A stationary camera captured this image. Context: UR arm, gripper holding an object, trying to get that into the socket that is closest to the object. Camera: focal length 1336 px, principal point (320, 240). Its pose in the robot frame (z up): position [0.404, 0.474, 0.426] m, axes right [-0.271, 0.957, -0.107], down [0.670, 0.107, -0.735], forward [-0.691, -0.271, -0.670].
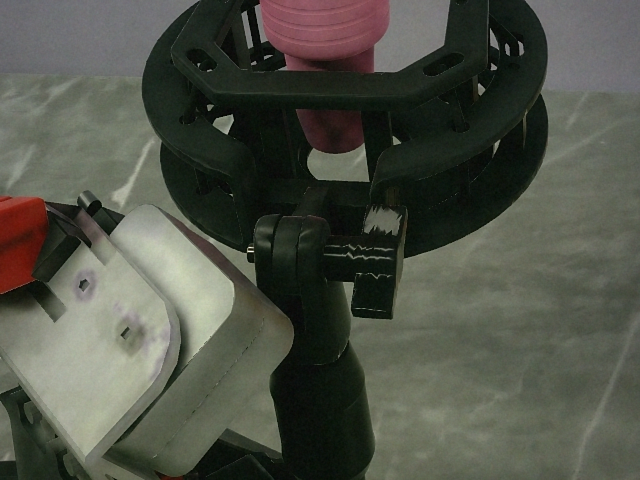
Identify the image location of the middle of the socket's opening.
(353, 146)

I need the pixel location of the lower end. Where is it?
(337, 137)

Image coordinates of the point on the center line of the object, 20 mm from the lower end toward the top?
(331, 76)

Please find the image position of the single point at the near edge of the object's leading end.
(339, 156)

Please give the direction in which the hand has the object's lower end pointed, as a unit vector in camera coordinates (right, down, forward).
[0.08, 0.74, 0.66]

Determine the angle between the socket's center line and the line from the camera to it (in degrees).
51.7°

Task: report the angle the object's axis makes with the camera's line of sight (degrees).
52.7°

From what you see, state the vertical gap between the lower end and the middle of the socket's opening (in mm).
8.6 mm

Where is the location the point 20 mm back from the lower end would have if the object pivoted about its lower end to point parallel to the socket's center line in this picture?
(330, 76)

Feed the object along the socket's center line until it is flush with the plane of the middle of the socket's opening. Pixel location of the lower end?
(340, 162)

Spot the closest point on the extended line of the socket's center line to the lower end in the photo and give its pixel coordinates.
(350, 122)

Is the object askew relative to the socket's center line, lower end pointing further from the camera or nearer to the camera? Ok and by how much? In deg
Nearer, 0.5°

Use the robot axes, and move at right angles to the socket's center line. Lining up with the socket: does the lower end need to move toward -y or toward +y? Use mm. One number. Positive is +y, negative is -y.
1.8

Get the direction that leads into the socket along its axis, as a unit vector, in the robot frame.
[0.00, 0.00, -1.00]

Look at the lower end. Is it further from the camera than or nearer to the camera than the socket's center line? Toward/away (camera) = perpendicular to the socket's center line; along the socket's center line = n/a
Nearer

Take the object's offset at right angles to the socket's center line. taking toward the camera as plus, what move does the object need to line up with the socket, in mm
-6.1 mm

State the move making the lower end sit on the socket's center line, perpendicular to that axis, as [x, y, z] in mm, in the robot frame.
[-7.1, 1.8, 0.0]

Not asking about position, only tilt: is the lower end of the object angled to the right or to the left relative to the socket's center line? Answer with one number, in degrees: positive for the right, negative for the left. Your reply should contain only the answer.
-1.4

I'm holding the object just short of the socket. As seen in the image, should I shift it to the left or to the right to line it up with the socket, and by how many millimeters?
To the right, 4.0 mm
